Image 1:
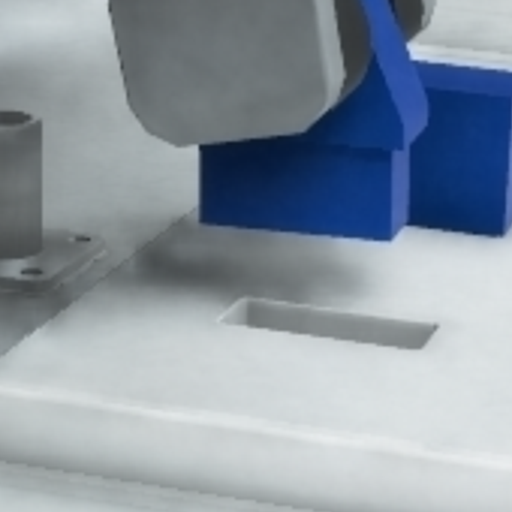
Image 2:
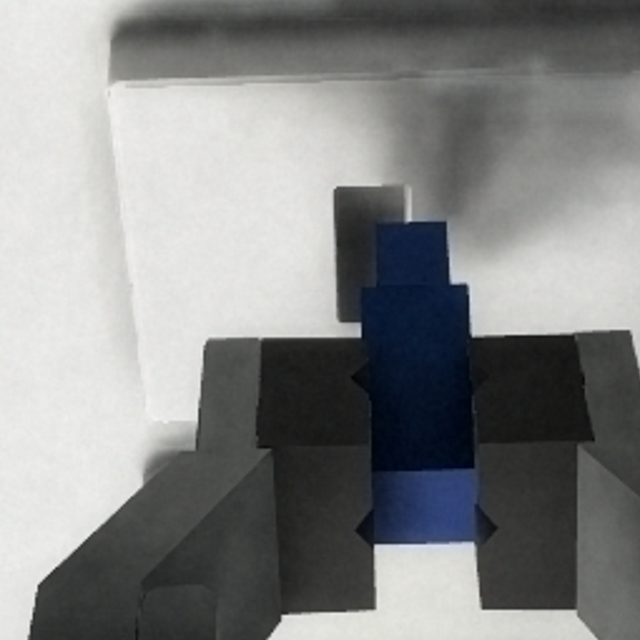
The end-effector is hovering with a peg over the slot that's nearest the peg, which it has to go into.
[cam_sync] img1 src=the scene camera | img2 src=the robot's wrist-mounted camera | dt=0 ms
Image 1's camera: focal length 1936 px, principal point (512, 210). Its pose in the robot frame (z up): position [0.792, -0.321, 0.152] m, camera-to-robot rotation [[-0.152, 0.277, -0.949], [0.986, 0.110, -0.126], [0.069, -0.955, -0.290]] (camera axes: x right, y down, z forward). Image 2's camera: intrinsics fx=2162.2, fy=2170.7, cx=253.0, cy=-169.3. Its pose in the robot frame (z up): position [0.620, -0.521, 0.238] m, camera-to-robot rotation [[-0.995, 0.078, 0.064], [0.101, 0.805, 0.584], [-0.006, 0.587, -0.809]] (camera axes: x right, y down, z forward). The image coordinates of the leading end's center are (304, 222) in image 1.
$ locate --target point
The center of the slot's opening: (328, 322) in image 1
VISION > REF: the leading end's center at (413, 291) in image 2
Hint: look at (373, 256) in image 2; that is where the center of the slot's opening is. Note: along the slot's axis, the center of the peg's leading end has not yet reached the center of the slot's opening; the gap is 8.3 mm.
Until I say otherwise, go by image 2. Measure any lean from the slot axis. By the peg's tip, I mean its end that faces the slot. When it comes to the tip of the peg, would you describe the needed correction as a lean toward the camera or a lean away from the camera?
Toward
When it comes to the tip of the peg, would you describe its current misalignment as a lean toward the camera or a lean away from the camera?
Away
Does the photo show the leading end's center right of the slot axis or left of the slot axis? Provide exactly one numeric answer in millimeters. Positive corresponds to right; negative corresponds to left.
+3.7
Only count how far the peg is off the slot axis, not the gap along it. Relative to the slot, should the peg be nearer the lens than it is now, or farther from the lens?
Farther
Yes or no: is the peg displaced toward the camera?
Yes
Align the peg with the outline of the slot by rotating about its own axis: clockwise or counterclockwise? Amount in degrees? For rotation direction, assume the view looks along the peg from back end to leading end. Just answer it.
Clockwise, 1°
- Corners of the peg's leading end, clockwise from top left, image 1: (199, 223), (222, 203), (407, 220), (390, 242)
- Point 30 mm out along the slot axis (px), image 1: (343, 6)
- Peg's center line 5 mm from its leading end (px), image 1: (305, 171)
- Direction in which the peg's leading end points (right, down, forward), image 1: [-0.04, 0.95, 0.30]
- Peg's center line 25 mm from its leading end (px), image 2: (424, 506)
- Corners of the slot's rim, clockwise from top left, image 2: (332, 187), (409, 185), (412, 321), (338, 323)
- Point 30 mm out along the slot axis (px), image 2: (386, 508)
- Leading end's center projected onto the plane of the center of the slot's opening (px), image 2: (408, 228)
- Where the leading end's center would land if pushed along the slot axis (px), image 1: (301, 304)
